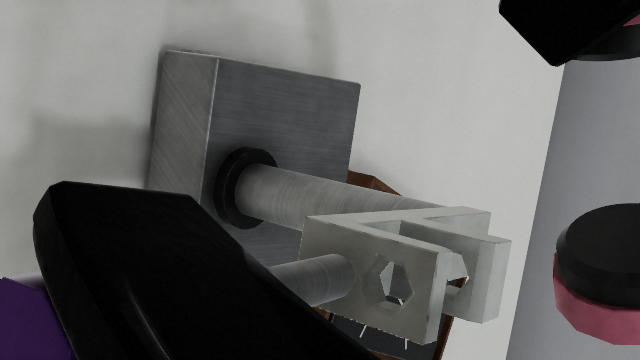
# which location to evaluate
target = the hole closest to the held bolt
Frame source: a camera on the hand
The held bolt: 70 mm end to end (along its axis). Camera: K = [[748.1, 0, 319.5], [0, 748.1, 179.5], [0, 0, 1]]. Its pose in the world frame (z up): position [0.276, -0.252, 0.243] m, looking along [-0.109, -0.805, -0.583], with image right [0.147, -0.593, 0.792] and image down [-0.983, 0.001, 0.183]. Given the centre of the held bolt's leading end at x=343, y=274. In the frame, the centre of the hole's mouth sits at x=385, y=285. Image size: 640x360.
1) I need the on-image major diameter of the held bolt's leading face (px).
37
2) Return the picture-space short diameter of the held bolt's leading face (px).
32
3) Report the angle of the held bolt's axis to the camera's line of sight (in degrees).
30
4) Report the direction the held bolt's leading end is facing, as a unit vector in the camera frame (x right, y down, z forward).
[0.51, -0.02, 0.86]
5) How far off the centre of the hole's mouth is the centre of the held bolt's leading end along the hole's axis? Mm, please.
10 mm
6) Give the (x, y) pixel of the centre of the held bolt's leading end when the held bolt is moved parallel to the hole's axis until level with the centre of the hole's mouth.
x=373, y=268
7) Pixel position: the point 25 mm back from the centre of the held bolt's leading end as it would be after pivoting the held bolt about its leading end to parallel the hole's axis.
x=252, y=290
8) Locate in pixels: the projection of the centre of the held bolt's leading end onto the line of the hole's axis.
x=355, y=291
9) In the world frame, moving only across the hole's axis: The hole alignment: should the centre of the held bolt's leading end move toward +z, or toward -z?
+z
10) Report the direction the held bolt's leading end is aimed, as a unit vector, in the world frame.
[0.00, -1.00, -0.10]
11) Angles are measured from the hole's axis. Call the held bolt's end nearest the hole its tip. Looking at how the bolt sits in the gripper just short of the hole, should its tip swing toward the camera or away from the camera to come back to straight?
Its tip should swing 5° toward the camera.
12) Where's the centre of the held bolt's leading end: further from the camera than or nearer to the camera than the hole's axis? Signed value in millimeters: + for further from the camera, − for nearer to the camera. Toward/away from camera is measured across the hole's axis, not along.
2
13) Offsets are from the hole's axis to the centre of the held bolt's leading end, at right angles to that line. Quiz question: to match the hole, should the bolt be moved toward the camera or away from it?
Toward it
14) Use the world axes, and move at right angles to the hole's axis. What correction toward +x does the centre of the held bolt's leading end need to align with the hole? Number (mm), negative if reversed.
-2
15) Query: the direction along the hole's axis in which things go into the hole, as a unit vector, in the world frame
[0.00, -1.00, 0.00]
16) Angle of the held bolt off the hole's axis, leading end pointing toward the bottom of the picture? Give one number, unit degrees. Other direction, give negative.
-2
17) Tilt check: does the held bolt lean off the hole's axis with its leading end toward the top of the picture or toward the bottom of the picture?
Up
